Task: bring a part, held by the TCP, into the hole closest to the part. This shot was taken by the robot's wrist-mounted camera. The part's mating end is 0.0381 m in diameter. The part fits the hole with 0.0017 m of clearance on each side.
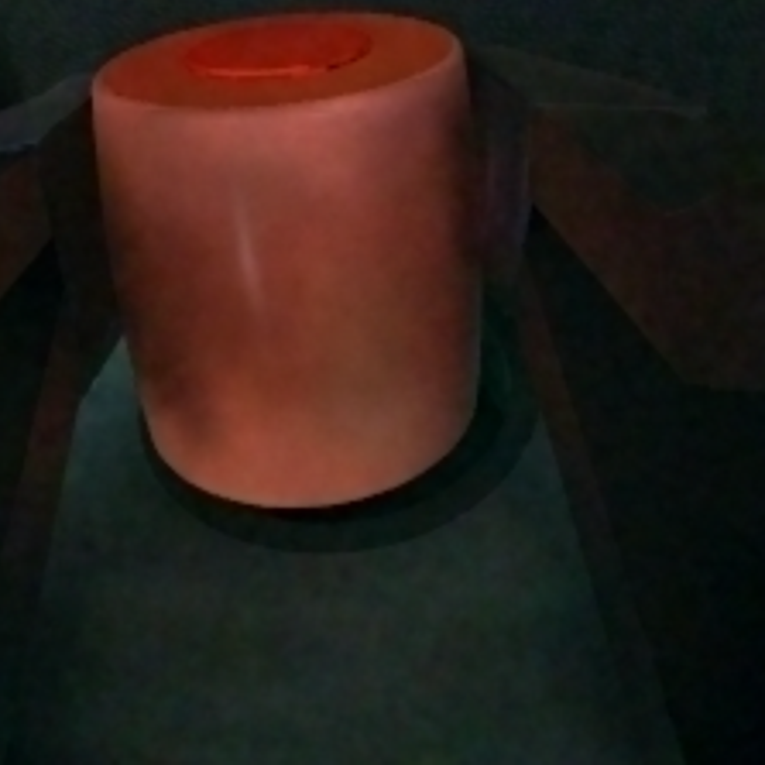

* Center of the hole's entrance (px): [338, 378]
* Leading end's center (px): [313, 397]
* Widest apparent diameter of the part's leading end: 331 px
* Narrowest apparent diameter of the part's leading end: 195 px
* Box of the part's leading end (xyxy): [149, 313, 477, 512]
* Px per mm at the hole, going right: 8.2
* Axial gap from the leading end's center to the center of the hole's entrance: 6 mm
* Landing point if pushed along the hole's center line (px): [319, 436]

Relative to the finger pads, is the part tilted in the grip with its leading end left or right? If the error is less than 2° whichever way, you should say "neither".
neither

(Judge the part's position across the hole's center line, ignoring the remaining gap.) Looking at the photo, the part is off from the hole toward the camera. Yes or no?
Yes

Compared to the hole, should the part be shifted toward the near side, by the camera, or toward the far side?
Toward the far side, 9 mm.

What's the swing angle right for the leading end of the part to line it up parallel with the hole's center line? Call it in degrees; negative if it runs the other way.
1

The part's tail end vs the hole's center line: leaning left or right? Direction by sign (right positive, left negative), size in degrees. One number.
1

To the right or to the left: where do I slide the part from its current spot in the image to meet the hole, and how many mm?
To the right, 3 mm

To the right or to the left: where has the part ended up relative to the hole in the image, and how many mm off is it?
To the left, 3 mm

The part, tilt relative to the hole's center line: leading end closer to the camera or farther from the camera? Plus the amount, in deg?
Closer, 10°

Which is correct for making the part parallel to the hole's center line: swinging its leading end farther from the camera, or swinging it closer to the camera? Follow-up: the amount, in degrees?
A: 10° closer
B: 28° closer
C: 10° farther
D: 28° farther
C
